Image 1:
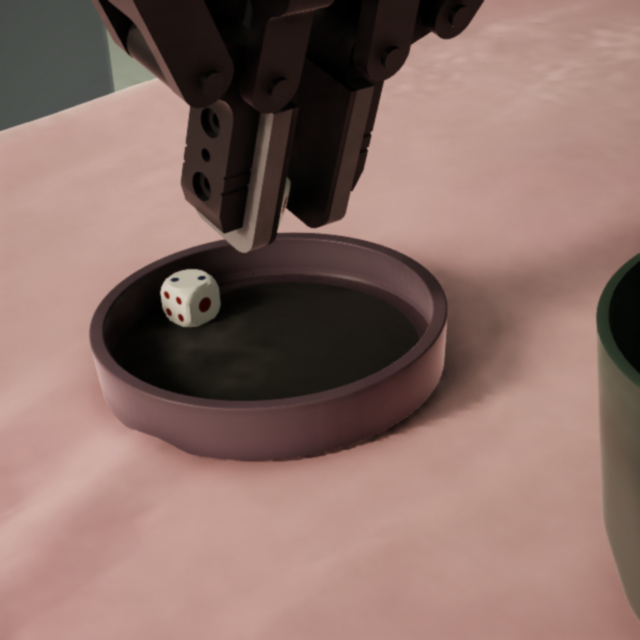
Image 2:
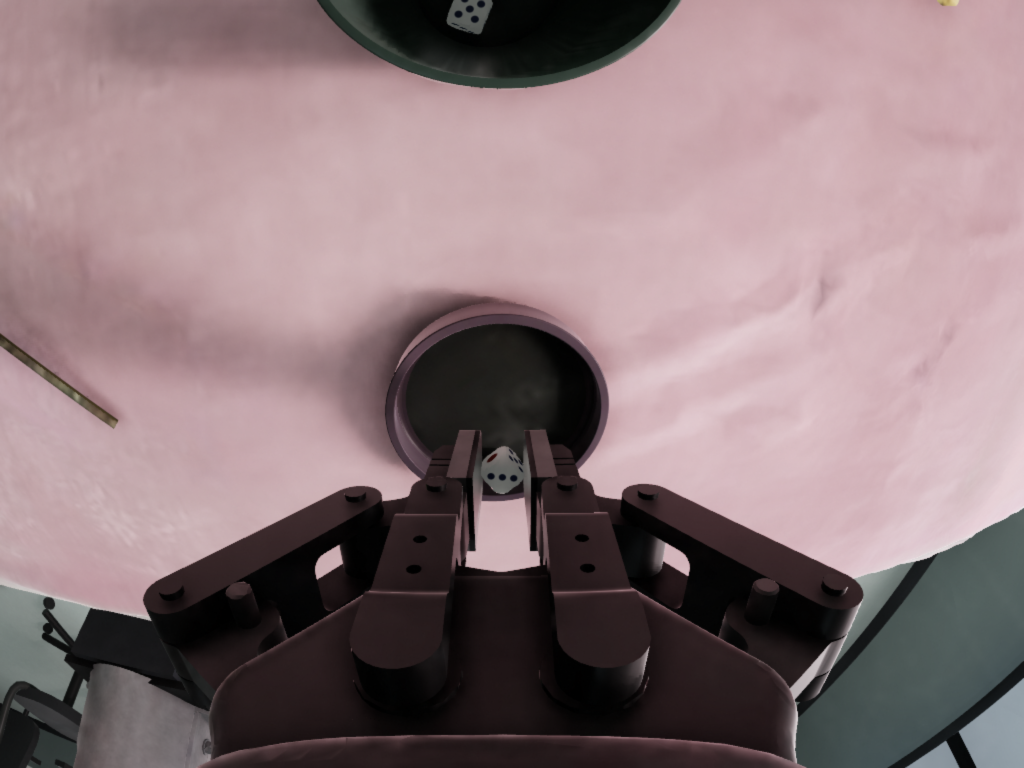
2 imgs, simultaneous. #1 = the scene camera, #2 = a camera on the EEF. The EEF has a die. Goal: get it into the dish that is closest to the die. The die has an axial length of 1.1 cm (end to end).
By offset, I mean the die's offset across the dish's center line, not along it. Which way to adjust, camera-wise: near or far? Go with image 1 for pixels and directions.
Near.
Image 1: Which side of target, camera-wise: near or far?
Far.
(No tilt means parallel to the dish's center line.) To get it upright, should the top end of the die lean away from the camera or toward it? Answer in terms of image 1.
away
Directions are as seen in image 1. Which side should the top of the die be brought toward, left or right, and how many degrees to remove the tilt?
Left, 13.1°
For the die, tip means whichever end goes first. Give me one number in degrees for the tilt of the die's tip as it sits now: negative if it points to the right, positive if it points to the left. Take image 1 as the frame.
+13.1°
